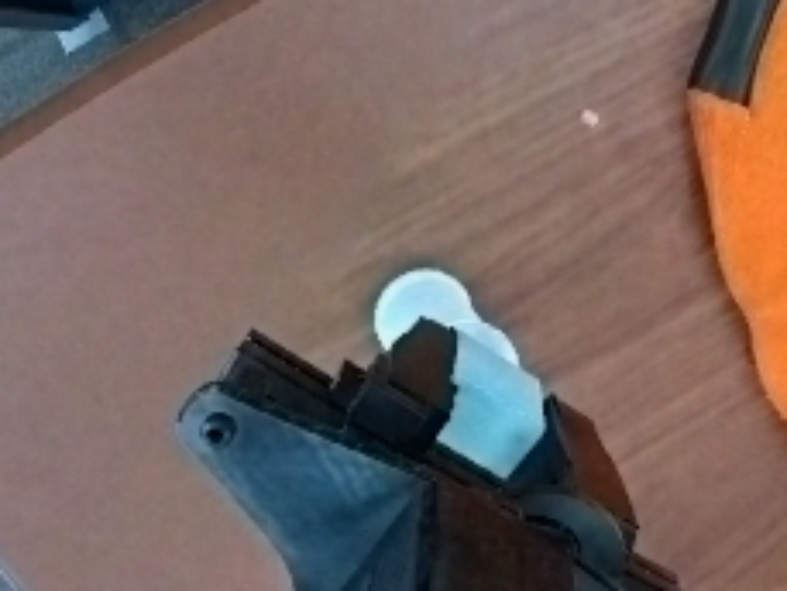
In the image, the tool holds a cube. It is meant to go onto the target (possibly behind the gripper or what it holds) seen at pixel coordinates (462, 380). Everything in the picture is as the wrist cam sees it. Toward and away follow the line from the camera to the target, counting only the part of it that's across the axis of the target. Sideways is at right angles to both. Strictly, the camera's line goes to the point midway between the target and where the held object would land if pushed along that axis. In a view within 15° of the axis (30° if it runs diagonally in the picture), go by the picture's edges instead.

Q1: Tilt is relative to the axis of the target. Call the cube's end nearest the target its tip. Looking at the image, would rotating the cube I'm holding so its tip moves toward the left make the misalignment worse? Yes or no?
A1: No

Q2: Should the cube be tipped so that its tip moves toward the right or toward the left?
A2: Its tip should move toward the left.

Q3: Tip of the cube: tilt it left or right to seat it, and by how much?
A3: Left by 15°
